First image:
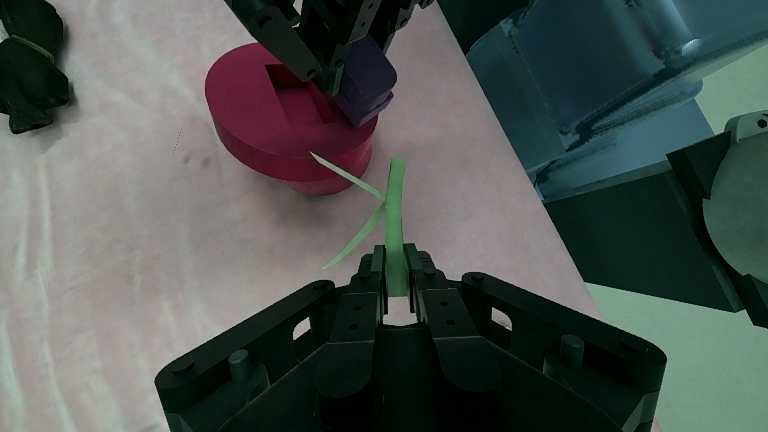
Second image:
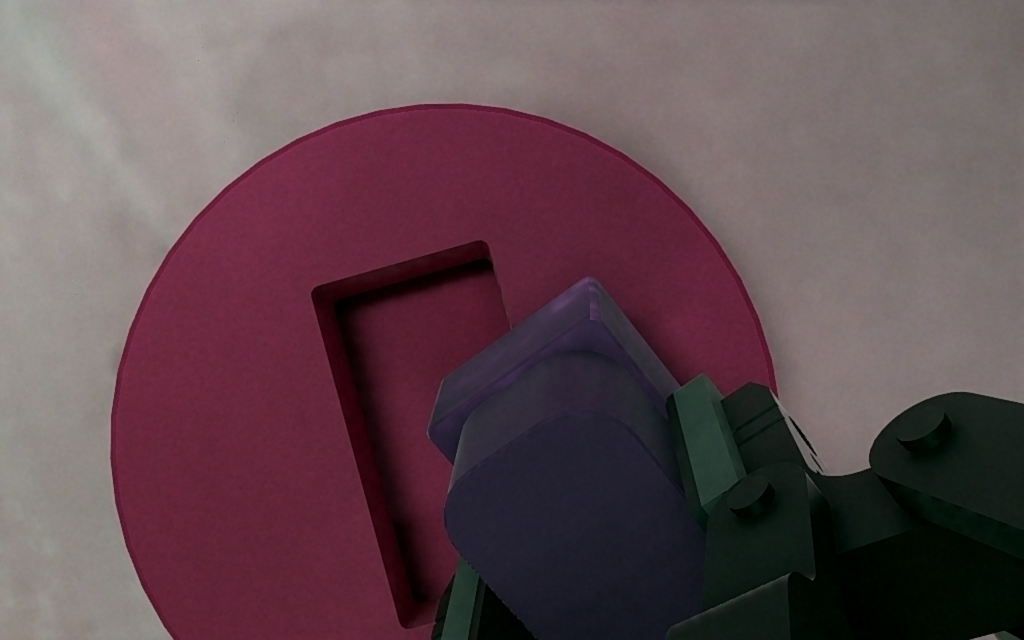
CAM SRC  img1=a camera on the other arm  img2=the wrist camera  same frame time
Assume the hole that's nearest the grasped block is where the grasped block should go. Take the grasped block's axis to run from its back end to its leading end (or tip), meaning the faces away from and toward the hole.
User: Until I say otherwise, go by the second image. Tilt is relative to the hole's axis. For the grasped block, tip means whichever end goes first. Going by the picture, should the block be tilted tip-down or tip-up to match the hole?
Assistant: tip-down

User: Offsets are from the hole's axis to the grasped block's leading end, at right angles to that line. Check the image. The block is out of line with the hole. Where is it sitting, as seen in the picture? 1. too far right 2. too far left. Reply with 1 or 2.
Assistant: 1

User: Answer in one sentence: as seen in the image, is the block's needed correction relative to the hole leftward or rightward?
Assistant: Its needed correction is leftward.

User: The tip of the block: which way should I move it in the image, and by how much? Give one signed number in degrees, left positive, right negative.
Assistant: 3°

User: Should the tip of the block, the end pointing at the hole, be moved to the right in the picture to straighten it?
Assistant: No

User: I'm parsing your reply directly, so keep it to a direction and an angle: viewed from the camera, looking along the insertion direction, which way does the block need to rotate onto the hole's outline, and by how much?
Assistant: clockwise 21°

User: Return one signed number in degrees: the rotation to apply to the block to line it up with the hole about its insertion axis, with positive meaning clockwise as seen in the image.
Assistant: 21

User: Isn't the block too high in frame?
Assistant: No

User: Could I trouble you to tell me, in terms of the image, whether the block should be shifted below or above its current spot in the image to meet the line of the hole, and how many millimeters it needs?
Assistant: Above, 5.8 mm

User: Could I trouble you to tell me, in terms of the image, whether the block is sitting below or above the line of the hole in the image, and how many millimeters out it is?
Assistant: Below, 5.8 mm
